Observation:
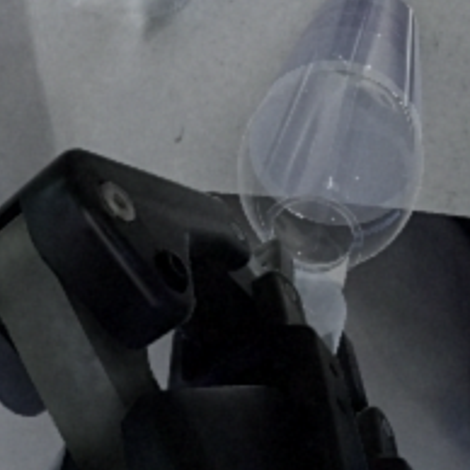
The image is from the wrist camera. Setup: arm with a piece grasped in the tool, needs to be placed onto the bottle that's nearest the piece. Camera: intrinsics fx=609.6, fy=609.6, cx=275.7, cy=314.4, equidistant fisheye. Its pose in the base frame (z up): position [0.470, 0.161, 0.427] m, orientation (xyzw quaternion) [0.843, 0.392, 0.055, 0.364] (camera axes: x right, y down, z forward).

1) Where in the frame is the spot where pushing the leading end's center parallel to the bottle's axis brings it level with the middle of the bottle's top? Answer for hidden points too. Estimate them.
(311,241)
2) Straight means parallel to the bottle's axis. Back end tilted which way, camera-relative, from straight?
Toward the camera.
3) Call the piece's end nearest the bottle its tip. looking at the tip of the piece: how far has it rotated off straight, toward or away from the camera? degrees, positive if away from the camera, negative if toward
+5°
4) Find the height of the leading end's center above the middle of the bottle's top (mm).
32
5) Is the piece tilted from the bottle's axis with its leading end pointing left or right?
Right
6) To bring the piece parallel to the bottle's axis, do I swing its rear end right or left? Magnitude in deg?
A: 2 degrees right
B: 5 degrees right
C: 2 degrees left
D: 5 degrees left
B
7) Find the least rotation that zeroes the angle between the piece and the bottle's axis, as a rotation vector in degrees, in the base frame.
[2, 7, 0]
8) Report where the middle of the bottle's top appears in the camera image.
(311,241)
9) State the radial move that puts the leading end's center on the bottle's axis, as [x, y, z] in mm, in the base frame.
[-0.2, -0.1, 0.0]
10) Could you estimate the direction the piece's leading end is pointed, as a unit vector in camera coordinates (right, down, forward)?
[0.26, -0.56, 0.79]
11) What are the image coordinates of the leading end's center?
(294,306)
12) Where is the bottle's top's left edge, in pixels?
(261,228)
